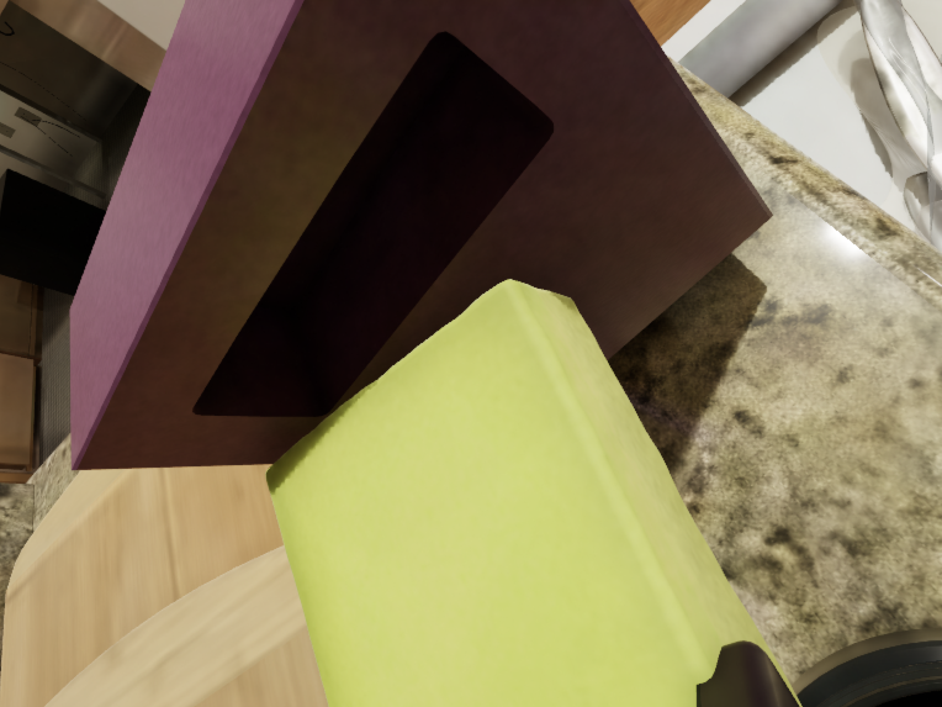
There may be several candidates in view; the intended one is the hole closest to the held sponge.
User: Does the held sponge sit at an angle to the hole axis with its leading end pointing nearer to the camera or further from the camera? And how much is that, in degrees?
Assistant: 11 degrees nearer
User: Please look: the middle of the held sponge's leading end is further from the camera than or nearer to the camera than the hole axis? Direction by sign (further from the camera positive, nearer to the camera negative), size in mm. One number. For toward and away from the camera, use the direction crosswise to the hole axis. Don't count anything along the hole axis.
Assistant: 20.5
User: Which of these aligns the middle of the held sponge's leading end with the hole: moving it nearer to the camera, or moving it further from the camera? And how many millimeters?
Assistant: 20.5 mm nearer
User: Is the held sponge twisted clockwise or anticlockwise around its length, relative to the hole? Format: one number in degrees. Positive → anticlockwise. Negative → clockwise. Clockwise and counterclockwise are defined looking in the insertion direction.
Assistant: -1
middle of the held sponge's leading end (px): [400, 386]
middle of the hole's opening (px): [359, 283]
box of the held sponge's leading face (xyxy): [262, 268, 567, 465]
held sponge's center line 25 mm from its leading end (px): [449, 514]
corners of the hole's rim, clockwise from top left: [432, 16], [562, 128], [322, 420], [188, 414]
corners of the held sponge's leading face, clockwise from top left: [262, 465], [497, 268], [567, 290], [344, 454]
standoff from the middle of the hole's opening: 9.0 mm
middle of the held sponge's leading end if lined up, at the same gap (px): [377, 322]
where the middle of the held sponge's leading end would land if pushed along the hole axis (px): [384, 351]
